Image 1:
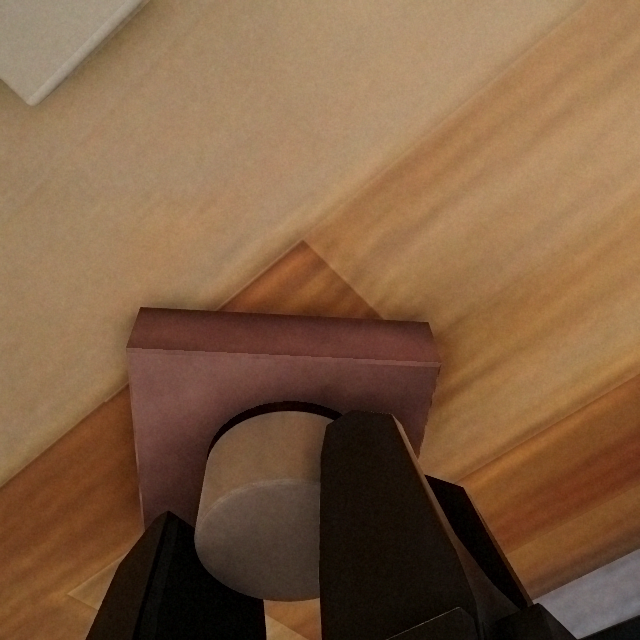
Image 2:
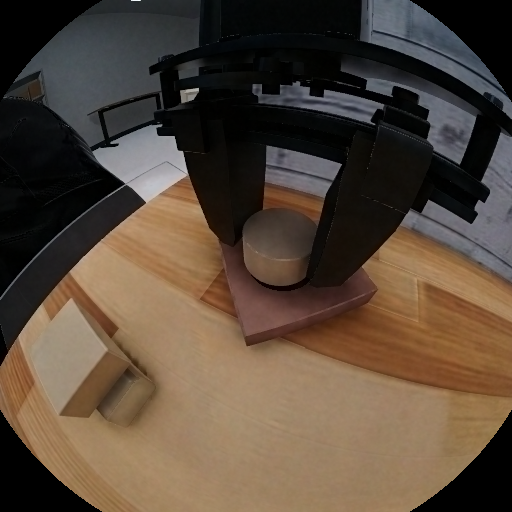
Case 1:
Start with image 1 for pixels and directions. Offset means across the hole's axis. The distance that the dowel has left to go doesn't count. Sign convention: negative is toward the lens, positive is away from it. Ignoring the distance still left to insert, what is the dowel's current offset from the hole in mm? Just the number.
-1.6
